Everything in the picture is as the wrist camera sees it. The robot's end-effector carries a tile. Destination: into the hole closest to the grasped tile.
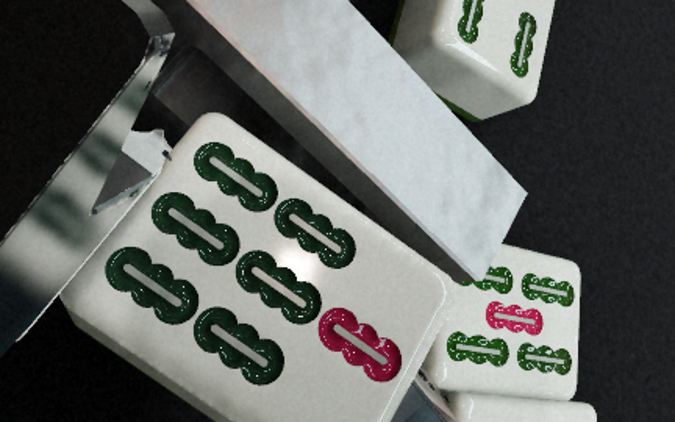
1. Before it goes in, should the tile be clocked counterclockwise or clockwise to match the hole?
clockwise

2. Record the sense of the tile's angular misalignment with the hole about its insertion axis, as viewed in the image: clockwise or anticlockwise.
anticlockwise

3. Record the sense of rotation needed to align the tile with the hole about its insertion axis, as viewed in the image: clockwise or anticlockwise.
clockwise

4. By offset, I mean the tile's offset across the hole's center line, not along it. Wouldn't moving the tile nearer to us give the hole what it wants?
No

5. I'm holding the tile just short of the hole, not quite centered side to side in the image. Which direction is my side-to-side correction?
Leftward.

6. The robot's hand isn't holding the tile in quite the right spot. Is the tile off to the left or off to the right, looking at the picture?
It's off to the right.

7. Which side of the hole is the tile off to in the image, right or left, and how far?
Right, 11.3 mm
